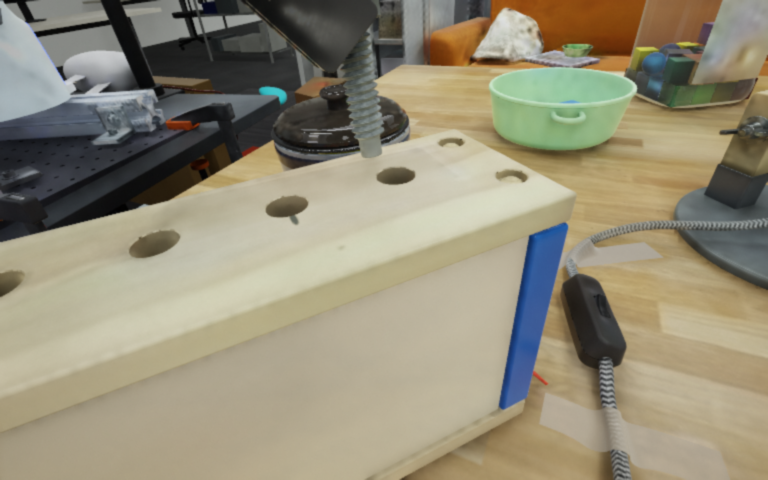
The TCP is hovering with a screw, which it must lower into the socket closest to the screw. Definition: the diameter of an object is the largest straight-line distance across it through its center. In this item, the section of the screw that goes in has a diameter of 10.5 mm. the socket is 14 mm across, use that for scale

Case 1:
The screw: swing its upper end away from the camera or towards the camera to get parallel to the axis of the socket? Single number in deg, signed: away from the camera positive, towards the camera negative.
-7.2

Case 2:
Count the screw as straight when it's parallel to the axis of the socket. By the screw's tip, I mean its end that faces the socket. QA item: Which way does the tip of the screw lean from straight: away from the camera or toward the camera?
The tip leans 7.2° toward the camera.
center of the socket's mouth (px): [395, 175]
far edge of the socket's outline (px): [394, 166]

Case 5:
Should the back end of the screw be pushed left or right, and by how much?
Right, 4.4°

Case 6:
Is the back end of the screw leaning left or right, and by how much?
Left, 4.4°
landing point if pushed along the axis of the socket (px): [374, 176]
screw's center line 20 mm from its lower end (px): [362, 95]

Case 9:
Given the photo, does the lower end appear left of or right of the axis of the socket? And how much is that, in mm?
left, 7.9 mm
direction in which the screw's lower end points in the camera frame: [0.15, 0.87, 0.47]
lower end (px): [372, 155]
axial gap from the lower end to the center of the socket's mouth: 8.2 mm
